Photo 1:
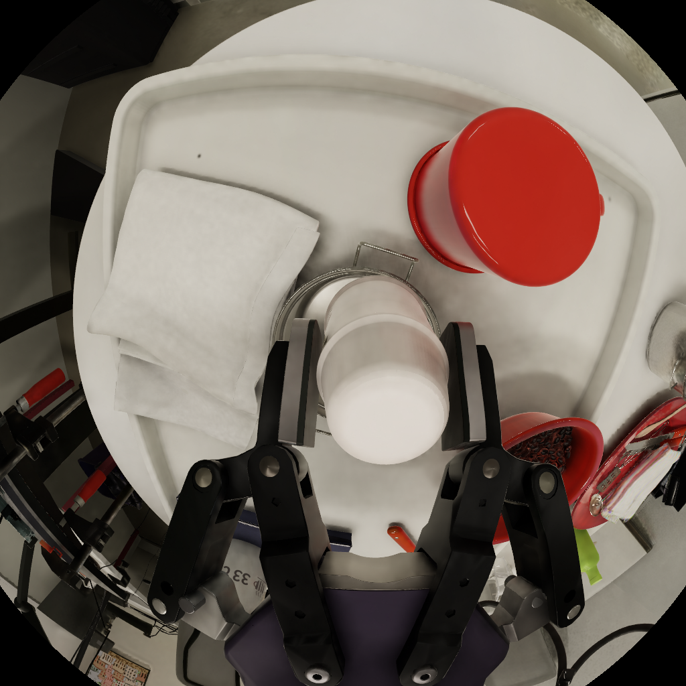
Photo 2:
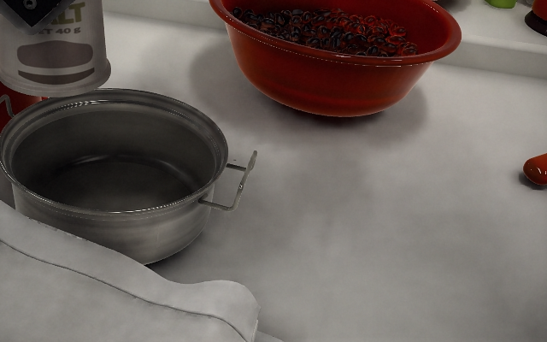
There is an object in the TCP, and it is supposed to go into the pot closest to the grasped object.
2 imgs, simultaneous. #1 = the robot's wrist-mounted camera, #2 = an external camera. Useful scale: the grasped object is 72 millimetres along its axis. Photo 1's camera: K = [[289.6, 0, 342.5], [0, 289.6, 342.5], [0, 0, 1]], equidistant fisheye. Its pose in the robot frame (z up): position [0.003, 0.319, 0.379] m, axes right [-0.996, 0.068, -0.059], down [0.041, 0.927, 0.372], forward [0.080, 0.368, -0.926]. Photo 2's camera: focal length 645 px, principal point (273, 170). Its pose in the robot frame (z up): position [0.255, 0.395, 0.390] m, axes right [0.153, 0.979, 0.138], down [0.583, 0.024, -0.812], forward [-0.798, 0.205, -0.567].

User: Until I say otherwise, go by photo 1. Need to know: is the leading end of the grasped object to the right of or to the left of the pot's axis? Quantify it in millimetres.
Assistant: 10.0 mm right
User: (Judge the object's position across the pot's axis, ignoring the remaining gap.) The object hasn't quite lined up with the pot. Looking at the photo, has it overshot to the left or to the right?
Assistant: It has overshot to the right.
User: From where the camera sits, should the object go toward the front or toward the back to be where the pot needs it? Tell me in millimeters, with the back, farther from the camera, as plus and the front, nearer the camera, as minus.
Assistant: +25.9 mm
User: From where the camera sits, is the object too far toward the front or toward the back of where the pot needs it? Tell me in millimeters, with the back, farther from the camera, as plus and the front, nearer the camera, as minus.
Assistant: -25.9 mm
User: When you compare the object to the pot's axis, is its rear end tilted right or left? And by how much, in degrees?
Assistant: 0.1° left
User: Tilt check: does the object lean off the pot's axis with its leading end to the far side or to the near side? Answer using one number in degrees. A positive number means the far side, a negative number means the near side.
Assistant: 0.6
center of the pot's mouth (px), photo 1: (356, 354)
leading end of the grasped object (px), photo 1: (376, 326)
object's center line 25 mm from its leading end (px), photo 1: (379, 347)
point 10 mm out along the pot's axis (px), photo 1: (356, 362)
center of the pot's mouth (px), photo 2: (117, 142)
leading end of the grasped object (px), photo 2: (55, 71)
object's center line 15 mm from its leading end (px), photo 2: (52, 38)
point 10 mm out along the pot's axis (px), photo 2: (117, 122)
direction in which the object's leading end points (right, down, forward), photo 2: [-0.13, 0.81, 0.57]
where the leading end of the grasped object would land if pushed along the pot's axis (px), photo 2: (58, 127)
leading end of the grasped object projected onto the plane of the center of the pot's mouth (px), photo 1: (373, 309)
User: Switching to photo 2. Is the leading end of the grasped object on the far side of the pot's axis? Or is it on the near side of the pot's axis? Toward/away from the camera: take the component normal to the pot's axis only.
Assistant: far side
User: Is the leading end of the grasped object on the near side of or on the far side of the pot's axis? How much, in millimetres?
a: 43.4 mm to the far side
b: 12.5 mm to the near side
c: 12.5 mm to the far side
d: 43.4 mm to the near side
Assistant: c
